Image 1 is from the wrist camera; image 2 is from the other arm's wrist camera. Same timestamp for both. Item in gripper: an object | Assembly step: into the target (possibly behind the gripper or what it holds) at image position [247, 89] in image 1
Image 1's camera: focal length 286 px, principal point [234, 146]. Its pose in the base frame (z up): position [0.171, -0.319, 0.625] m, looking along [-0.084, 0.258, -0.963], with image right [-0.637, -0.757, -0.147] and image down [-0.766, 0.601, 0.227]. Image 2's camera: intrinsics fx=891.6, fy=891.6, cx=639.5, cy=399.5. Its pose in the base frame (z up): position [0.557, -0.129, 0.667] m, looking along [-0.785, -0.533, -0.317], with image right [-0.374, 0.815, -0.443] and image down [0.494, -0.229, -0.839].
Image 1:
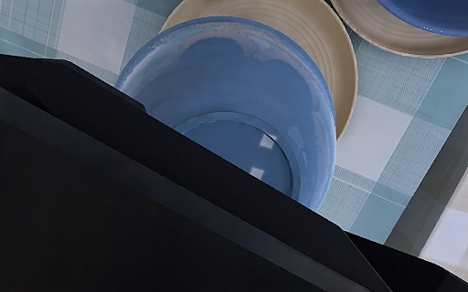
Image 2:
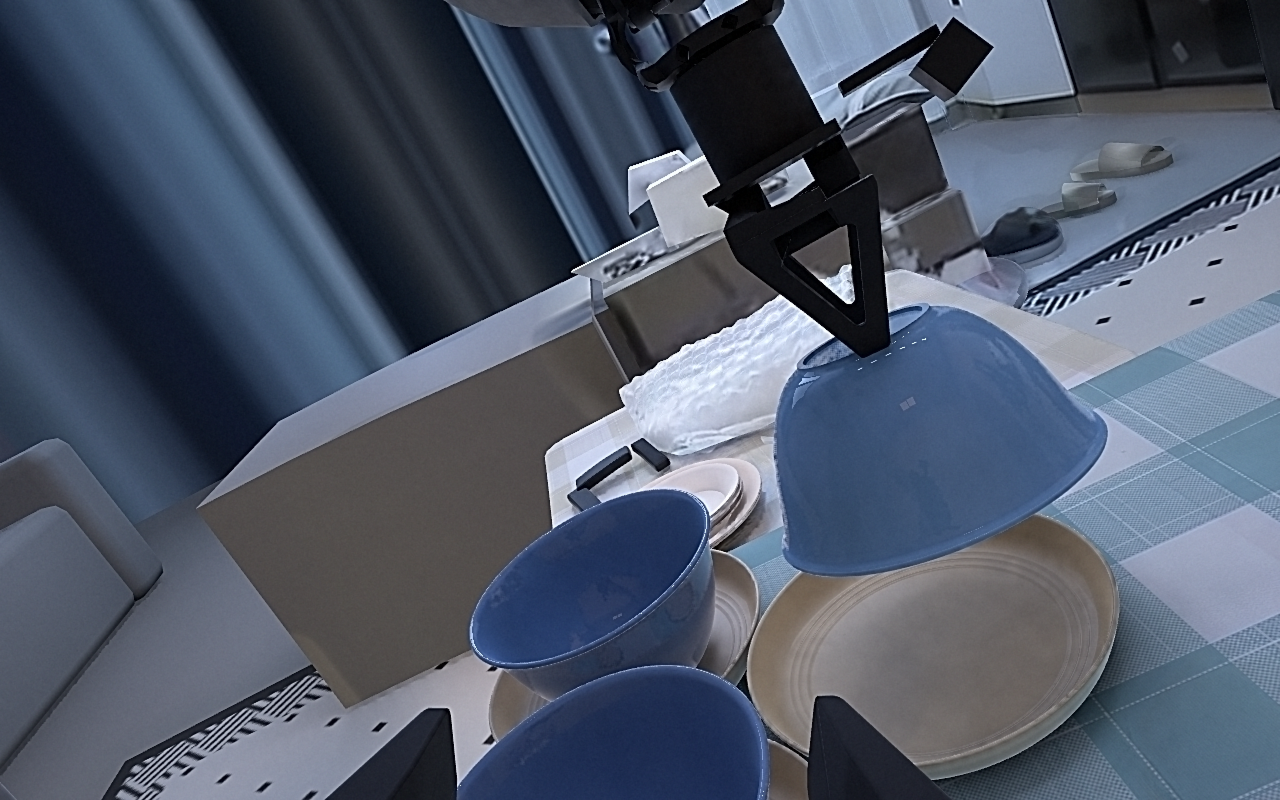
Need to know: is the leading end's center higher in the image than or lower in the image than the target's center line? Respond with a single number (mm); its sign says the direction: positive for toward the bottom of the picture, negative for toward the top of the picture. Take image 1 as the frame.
34.7
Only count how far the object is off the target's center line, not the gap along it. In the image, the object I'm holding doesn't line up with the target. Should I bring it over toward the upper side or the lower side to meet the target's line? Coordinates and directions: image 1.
upper
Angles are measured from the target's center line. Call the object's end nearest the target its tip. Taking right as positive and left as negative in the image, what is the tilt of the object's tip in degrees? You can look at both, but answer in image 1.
-11°
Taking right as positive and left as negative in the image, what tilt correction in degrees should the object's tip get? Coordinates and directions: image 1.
11°
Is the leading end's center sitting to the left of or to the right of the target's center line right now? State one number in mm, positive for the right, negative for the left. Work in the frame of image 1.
-10.8
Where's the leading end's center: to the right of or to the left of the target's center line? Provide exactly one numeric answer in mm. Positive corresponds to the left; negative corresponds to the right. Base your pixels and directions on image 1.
10.8
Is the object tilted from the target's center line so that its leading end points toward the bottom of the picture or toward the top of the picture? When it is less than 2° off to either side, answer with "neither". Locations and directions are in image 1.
up
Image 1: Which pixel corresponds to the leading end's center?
[223, 138]
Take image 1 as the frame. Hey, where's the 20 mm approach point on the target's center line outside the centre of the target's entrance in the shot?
[244, 89]
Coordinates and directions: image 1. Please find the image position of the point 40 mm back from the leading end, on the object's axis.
[223, 155]
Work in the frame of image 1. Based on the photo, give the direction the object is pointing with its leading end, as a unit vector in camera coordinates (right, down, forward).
[-0.04, -0.28, 0.96]
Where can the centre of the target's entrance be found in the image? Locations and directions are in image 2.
[915, 617]
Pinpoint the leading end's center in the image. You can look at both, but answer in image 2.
[934, 486]
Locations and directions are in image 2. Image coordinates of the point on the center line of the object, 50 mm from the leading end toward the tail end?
[892, 401]
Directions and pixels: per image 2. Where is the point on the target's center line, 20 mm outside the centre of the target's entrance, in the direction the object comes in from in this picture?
[902, 588]
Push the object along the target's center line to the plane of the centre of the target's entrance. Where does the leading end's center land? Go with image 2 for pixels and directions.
[976, 586]
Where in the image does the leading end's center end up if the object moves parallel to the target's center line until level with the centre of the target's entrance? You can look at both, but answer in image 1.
[235, 125]
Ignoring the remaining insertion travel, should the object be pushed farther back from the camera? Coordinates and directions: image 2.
No.
